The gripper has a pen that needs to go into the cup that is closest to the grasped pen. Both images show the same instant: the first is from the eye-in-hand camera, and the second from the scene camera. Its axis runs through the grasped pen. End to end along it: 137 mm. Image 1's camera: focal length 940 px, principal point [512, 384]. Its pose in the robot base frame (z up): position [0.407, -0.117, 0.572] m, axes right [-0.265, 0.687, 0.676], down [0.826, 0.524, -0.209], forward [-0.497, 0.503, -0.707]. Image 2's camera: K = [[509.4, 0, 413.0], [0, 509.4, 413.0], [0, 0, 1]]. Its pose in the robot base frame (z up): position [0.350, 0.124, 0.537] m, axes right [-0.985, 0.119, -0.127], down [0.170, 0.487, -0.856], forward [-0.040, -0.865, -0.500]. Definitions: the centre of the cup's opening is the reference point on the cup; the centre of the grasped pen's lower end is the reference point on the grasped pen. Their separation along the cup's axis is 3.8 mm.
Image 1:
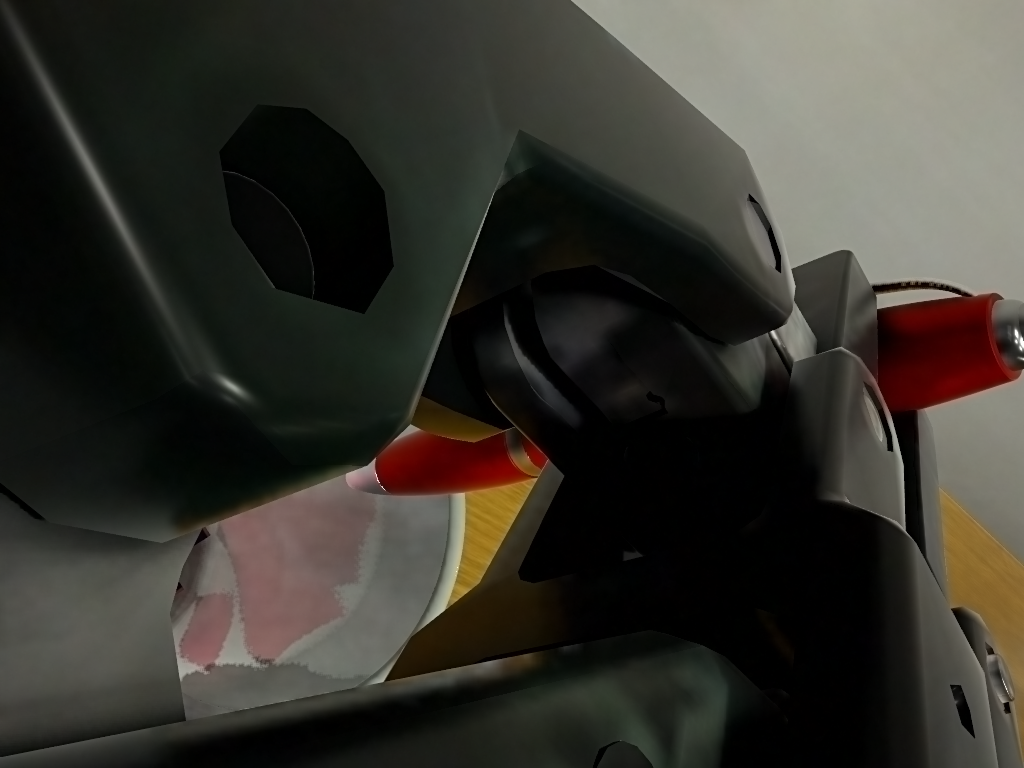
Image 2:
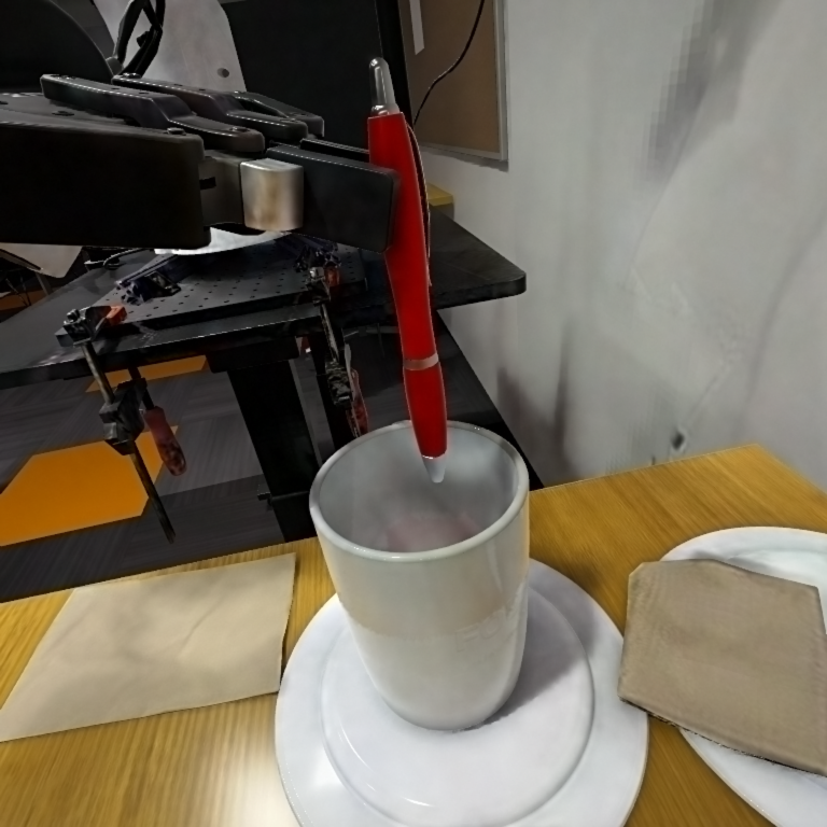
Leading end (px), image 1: [353, 478]
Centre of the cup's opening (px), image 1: [292, 491]
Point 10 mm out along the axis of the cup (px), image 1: [319, 484]
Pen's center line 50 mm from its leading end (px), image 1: [526, 440]
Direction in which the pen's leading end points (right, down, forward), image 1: [-0.68, 0.19, 0.71]
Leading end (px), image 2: [437, 480]
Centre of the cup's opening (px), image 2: [417, 476]
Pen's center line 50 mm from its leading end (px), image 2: [421, 365]
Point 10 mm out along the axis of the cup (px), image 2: [414, 456]
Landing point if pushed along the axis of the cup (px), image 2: [438, 487]
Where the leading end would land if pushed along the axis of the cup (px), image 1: [343, 480]

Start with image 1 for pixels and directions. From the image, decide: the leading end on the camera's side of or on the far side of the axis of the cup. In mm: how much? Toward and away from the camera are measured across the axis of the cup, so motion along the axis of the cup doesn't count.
Far side, 12 mm

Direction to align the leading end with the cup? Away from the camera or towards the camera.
Towards

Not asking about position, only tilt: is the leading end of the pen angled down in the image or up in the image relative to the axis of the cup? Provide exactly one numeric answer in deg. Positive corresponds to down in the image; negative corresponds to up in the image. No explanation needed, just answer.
-1

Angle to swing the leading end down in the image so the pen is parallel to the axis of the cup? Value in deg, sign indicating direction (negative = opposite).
1

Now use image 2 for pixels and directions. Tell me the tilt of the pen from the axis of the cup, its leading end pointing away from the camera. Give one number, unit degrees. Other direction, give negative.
1

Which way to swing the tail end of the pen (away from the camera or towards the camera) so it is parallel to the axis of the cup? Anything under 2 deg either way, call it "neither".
neither

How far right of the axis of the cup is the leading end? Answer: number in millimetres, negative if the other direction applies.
8
